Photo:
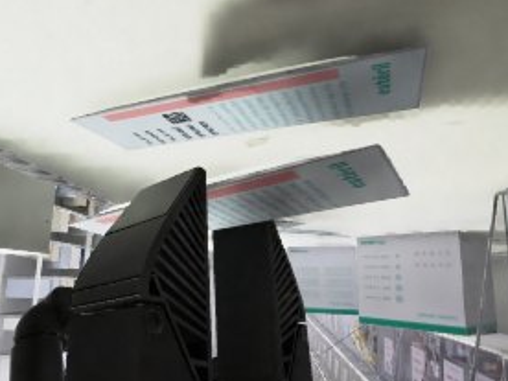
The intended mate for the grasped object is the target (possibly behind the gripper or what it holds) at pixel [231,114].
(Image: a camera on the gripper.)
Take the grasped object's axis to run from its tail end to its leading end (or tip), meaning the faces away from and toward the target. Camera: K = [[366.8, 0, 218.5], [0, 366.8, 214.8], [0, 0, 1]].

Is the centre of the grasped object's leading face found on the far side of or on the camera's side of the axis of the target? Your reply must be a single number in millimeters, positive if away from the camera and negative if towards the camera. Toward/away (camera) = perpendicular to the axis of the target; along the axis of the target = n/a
5.0

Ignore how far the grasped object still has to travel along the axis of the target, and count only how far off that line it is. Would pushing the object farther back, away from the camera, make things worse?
Yes

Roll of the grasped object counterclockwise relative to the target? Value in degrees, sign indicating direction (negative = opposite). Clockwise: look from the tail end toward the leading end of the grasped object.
11

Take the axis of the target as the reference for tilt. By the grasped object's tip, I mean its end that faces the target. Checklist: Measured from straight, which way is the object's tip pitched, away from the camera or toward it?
The tip is pitched 9° away from the camera.

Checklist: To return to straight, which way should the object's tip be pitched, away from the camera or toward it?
The tip should be pitched 9° toward the camera.

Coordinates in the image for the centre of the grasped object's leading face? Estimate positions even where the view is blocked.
[212, 192]

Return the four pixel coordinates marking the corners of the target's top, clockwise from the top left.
[66, 119], [431, 43], [420, 108], [128, 150]

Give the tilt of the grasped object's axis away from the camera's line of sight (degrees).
68

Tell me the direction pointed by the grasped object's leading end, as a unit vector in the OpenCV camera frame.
[0.03, -0.95, 0.32]

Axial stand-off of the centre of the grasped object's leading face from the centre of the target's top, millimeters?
28.4 mm

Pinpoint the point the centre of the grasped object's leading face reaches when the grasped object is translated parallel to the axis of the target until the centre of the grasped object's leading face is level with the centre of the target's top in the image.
[214, 119]
